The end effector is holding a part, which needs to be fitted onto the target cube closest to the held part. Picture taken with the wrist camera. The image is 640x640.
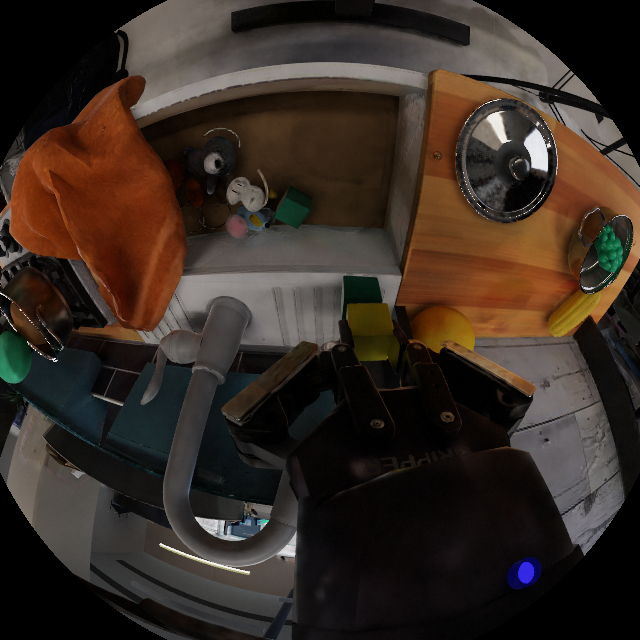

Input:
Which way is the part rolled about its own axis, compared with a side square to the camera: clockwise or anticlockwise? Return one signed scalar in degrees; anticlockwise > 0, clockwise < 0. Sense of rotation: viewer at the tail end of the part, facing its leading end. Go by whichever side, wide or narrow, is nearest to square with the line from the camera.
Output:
-12

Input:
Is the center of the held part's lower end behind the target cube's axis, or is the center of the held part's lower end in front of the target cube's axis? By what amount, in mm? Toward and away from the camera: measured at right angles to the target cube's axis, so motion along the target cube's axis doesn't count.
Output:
7 mm in front

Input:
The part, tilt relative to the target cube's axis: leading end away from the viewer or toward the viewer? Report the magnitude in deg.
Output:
0 degrees

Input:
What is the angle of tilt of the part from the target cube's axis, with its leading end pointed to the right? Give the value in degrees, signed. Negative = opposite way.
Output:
-2

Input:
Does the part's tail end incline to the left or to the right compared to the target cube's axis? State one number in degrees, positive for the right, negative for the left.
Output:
2

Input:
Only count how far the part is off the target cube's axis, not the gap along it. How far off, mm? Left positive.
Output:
-3 mm

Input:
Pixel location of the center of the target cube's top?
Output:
[361, 313]

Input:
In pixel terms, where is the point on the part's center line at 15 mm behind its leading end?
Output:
[368, 332]

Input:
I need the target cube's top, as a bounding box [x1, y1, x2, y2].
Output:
[341, 298, 383, 325]

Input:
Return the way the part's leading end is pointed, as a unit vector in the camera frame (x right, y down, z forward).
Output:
[0.01, -0.74, 0.67]

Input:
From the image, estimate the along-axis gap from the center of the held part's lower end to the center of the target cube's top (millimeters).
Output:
11

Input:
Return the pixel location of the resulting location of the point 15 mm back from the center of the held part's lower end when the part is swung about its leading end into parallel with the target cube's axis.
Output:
[367, 332]

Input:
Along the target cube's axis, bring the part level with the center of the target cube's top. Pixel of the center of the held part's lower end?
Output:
[364, 306]

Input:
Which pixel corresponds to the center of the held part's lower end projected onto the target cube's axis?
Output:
[362, 323]
